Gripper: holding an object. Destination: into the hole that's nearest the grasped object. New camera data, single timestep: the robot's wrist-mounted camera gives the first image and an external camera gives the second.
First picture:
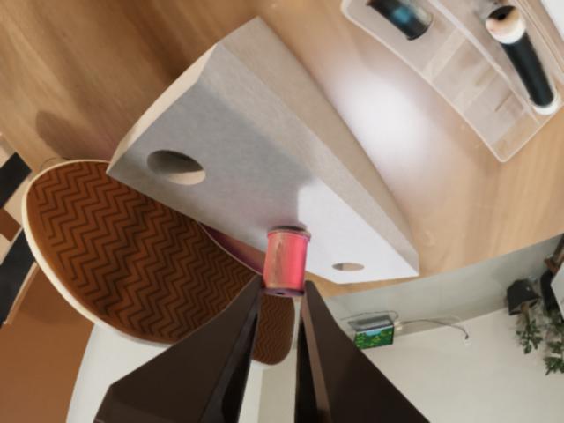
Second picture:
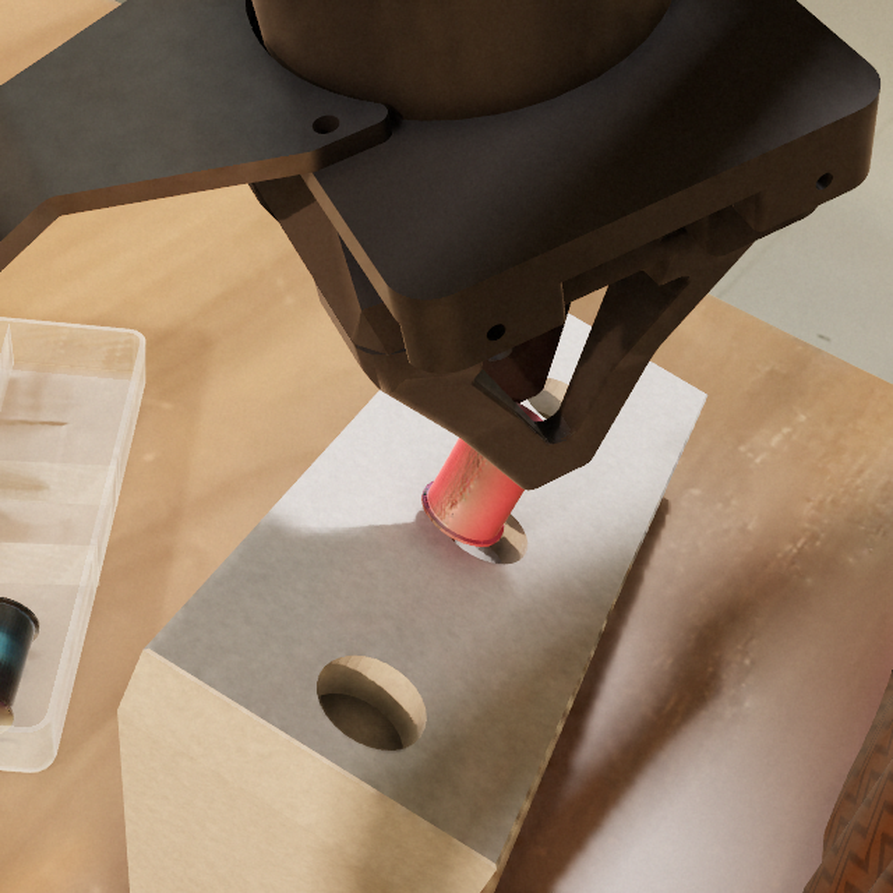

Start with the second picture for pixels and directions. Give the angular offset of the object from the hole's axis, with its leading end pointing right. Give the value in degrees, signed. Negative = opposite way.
-1
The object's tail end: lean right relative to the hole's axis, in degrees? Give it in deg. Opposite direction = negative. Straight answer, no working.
+1
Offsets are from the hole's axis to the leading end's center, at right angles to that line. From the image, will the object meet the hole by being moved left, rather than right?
No
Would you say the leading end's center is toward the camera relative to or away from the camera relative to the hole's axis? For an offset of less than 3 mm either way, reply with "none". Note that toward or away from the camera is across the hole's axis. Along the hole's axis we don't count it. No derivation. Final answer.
toward
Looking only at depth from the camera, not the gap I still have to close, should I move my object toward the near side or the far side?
Toward the far side.
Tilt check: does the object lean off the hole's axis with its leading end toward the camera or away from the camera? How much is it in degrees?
0°
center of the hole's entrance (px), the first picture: [289, 234]
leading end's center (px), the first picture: [288, 236]
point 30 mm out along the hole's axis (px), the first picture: [281, 301]
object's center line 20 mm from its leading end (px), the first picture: [283, 283]
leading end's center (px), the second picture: [461, 515]
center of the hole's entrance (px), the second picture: [484, 527]
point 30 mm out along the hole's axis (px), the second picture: [549, 415]
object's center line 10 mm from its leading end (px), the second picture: [483, 478]
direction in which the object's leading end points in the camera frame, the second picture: [-0.41, 0.73, 0.55]
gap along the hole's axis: 3.9 mm
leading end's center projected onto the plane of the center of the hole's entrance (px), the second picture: [453, 529]
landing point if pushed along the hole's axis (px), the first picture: [289, 227]
